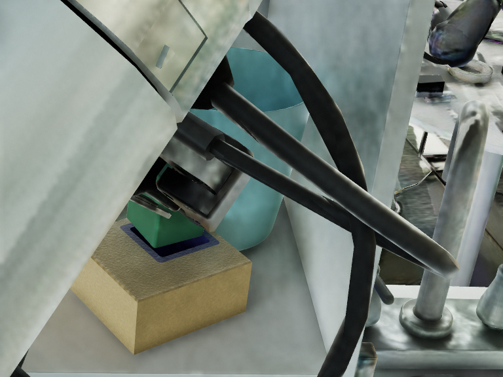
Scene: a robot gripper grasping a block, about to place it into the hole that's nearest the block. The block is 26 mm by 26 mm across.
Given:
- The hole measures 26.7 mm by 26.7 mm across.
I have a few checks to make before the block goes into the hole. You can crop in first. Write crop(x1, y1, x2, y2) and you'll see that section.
crop(80, 130, 230, 280)
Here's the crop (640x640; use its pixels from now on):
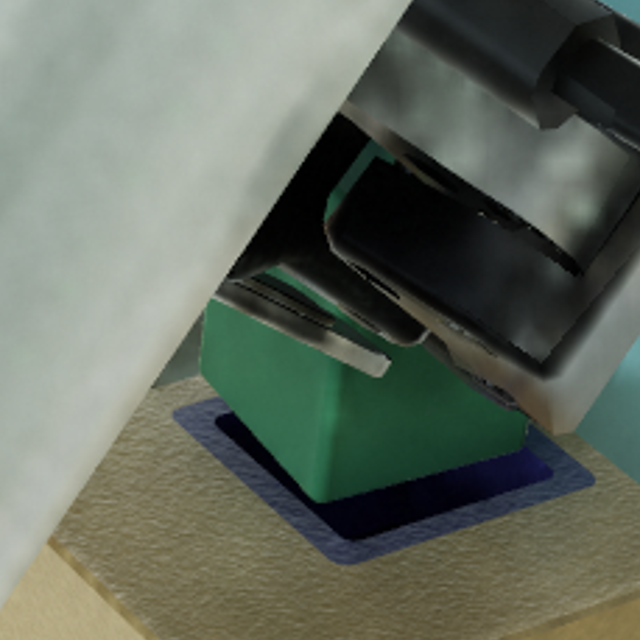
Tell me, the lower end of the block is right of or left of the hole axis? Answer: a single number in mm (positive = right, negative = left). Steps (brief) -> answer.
Leading end at (360,412), hole at (383,447)
Gap along the axis ≈ 3.1 mm
Pushed straight in, it lands at (358,437)
Its miss has a component of 25.7 px left
Scale that way ≈ 9.49 px/mm
Offset = 25.7 / 9.49 = 2.7 mm
So: -2.7
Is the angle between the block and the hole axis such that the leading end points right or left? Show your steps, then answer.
Leading end at (360,412)
10 mm back along its center line: (371,335)
If it were straight, that would be at (367,332)
The difference has a component of 4.3 px right
At about 9.62 px/mm, that's 4.3 / 9.62 = 0.4 mm
Its back end leans asin(0.4 / 10) = 2° that way, so its leading end points left
So: Left
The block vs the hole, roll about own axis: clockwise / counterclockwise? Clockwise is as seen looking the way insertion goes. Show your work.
Across its leading end, its midline runs from (252,440) to (464,386)
Matched to the hole, that would run from (256,444) to (461,382)
So it's rolled about 3° clockwise
So: Clockwise
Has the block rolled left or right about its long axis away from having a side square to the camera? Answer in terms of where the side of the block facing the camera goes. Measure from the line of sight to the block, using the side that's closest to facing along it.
Right
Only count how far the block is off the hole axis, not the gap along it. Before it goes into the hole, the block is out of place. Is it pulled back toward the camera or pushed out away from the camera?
Pushed out
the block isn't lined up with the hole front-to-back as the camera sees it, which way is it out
back, away from the camera
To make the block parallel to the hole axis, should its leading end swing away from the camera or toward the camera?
Toward
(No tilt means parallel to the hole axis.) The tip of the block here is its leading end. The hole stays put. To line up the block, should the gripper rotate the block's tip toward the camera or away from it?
Rotate the tip 3° toward the camera.
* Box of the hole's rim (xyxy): [208, 356, 559, 544]
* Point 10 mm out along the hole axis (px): (390,366)
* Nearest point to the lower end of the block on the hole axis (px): (385,422)
